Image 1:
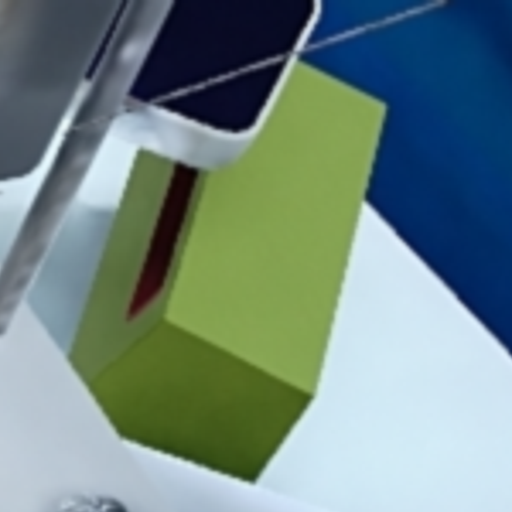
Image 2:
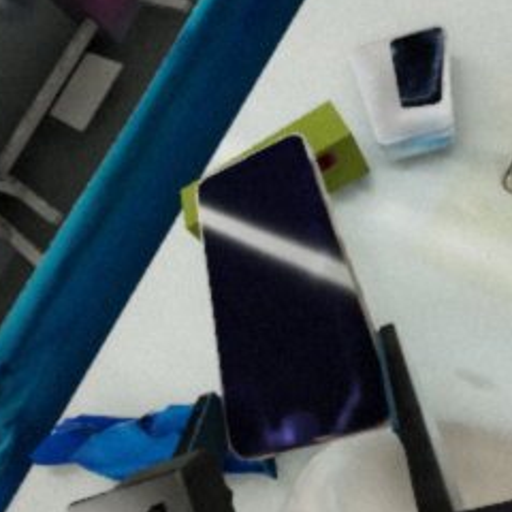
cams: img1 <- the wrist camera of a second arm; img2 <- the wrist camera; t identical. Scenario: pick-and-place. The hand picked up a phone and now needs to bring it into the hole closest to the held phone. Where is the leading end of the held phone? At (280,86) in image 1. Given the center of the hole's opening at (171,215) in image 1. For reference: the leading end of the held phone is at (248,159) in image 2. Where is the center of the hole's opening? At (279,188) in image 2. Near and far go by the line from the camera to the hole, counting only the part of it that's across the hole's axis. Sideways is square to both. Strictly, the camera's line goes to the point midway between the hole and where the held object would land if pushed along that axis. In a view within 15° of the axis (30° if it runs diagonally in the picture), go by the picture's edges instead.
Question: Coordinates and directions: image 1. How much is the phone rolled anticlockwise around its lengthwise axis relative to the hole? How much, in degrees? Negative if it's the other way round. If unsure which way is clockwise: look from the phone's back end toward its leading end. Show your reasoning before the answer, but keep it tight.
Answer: Across its leading end, its midline runs from (266,103) to (294,68)
Matched to the hole, that would run from (266,103) to (294,68)
So it's rolled about 0°
=> 0
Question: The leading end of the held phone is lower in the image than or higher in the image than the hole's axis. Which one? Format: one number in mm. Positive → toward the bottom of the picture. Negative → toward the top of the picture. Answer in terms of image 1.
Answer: -34.8
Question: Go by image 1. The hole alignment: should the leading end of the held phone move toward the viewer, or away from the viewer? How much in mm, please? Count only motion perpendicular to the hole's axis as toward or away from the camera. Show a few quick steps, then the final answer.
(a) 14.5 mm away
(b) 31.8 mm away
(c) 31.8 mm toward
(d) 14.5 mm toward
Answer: Image 1: leading end at (280,86), hole at (171,215)
Image 2: leading end at (248,159), hole at (279,188)
Let g be the gap along the axis, d the offset away from image 1's camera, and s the offset downward in image 1
s ≈ -34.8 mm
In image 1 it looks 0.1 mm out along the axis: 0.96 g + 0.27 d + 0.01 s = 0.1
In image 2 it looks -11.6 mm across the axis (right is positive): -0.76 d + 0.65 s = -11.6
Solving: g = 4.5 mm, d = -14.5 mm
=> a
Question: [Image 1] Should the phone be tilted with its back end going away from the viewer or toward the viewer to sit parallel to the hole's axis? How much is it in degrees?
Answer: toward, 10 degrees
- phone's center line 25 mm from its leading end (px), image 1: (181,49)
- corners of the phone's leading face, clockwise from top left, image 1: (328,2), (258,137), (230,172), (300,37)
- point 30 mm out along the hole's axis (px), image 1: (72,165)
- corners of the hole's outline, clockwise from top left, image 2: (227,210), (327,153), (334,164), (235,219)
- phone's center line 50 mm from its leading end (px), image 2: (264,226)
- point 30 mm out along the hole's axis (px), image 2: (291,218)
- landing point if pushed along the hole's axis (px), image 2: (247,155)
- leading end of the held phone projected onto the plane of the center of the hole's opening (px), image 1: (296,94)
